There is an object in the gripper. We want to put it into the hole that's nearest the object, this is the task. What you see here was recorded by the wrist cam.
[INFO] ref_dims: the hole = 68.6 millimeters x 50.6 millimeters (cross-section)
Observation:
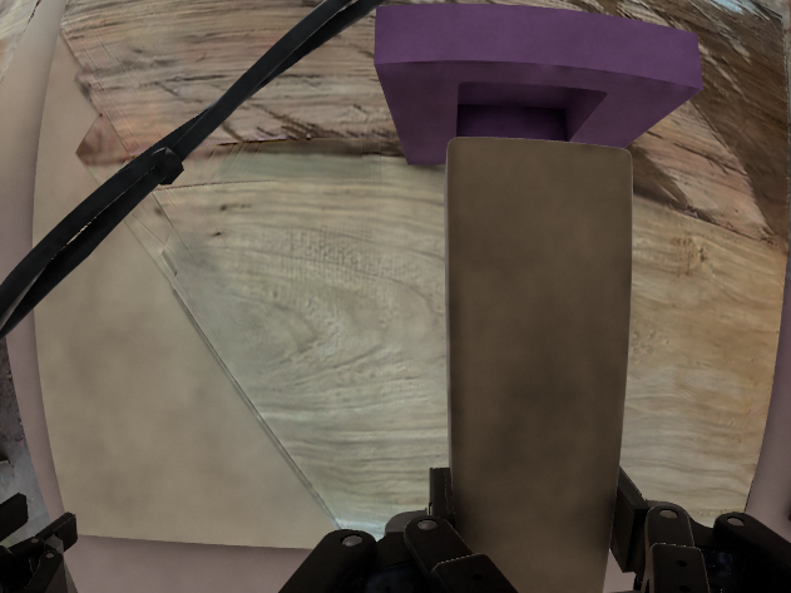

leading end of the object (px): x=523, y=165
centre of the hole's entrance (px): x=521, y=117
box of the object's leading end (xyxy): [445, 134, 632, 188]
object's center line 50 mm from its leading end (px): x=523, y=313
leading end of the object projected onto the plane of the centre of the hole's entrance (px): x=521, y=83
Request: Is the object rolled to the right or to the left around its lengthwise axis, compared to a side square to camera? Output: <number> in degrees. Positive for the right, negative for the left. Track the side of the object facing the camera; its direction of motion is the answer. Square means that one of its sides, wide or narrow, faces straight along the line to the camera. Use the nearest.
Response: 9
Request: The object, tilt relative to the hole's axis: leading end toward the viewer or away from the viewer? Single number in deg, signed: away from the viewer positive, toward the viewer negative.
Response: -1
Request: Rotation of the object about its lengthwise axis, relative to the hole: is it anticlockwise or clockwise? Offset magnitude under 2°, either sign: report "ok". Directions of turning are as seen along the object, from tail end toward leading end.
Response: ok
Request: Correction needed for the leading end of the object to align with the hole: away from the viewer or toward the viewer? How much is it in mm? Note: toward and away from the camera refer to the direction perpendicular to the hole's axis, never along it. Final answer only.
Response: away, 34.3 mm
